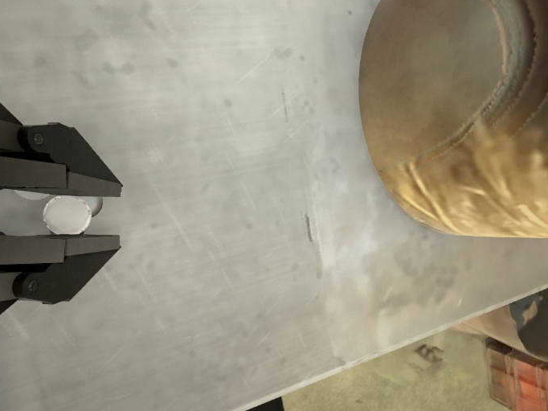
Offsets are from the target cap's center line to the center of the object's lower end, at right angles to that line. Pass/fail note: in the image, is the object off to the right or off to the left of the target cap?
Off to the left

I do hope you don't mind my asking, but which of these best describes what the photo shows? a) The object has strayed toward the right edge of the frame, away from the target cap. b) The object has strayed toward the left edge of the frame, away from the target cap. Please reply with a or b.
b

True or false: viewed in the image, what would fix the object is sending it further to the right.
True

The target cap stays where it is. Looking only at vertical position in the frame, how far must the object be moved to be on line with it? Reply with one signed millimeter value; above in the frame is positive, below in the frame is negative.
+6.1 mm

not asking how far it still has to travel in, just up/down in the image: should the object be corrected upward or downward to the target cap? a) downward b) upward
b
